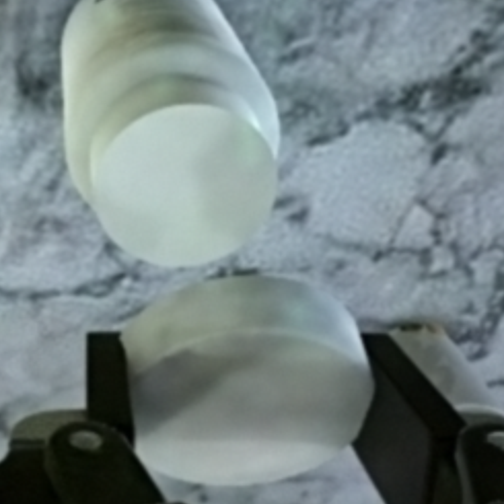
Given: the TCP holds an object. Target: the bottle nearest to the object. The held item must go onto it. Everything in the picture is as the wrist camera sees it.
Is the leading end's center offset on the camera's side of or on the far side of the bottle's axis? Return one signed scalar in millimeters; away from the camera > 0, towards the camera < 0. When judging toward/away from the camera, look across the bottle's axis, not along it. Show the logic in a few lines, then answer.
Leading end at (234,359), bottle at (185,189)
Gap along the axis ≈ 36.3 mm
Pushed straight on, it lands at (203,256)
Its miss has a component of 68.7 px away from the camera
Scale that way ≈ 3.79 px/mm
Offset = 68.7 / 3.79 = 18.1 mm
So: 18.1

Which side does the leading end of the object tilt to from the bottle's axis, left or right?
right

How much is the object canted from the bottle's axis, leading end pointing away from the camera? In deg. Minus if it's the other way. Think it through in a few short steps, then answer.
If it were straight, the object would be seen about 41° from end-on
It's seen about 52° from end-on
Its rear end leans 52 - 41 = 11° away from the camera, so its leading end points towards the camera
So: -11

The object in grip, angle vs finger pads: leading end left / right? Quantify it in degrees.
1° left

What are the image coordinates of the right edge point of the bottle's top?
(277,163)

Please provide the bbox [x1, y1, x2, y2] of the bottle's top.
[93, 104, 278, 267]

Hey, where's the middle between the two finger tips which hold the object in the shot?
(230,375)

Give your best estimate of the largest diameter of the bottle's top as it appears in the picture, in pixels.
187

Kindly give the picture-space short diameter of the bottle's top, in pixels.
160

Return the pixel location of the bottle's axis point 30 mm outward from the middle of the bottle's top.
(208,265)

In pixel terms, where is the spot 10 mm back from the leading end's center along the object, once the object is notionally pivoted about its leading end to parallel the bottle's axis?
(244,395)
